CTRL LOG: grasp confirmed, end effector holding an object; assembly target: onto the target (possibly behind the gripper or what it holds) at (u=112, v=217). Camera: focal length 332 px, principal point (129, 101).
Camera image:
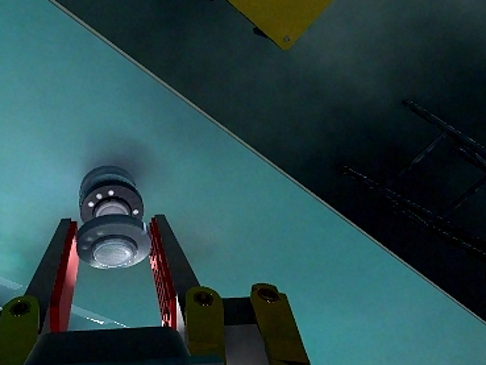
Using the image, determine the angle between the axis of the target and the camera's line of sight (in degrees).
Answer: 38.4

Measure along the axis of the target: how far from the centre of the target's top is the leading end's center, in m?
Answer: 0.0233 m

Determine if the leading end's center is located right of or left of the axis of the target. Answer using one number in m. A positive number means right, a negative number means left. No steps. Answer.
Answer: 0.0003

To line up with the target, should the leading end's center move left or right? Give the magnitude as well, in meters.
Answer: 0.0003 m left

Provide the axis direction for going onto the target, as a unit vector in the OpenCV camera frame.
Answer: [-0.07, -0.33, 0.94]

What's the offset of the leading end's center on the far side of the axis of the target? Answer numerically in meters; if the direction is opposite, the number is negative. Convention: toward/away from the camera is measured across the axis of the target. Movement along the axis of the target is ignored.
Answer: -0.0068

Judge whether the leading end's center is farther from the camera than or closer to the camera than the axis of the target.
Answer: Closer

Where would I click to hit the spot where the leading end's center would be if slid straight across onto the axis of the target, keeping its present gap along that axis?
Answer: (113, 249)

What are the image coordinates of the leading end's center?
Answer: (113, 237)

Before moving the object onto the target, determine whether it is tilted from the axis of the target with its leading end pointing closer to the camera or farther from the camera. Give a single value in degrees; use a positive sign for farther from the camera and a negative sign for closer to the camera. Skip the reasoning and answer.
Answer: -13.9

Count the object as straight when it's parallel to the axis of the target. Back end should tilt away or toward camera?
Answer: toward

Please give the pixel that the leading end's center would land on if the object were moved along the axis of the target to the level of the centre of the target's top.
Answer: (112, 207)

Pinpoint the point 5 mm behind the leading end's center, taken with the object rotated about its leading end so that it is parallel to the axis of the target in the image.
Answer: (113, 245)

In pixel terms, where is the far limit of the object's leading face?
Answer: (114, 259)

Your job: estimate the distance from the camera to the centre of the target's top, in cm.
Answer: 19.5 cm
